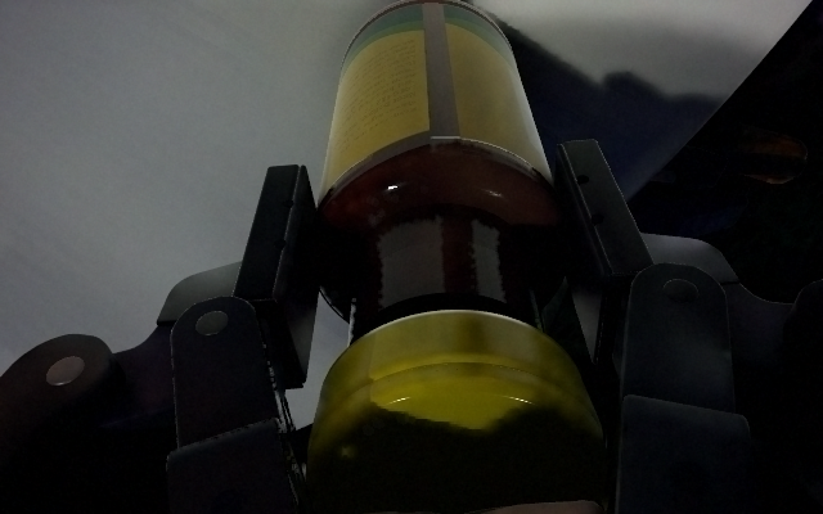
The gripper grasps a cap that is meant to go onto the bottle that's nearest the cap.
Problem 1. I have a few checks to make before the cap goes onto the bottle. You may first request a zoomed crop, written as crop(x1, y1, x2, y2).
crop(270, 84, 700, 514)
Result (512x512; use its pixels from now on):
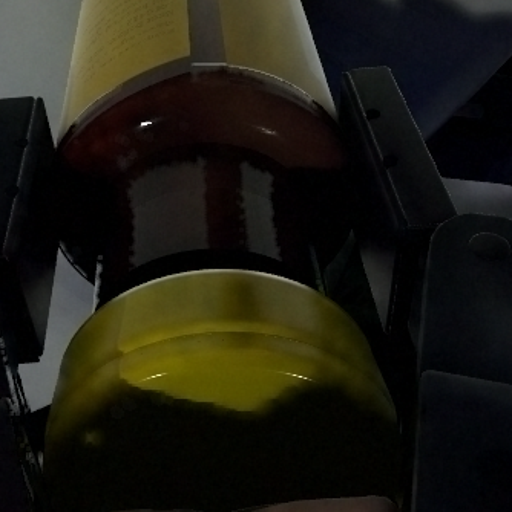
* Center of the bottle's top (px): [210, 333]
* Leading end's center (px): [216, 392]
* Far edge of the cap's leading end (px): [222, 489]
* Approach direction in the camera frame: [-0.01, -0.66, 0.75]
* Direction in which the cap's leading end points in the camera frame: [0.00, -0.55, 0.83]
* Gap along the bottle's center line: 10.0 mm

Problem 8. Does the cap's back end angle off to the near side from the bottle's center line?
Yes

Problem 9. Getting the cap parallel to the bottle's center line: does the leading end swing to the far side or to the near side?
Near side

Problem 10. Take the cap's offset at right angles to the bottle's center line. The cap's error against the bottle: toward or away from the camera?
Toward
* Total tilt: 7.5 degrees
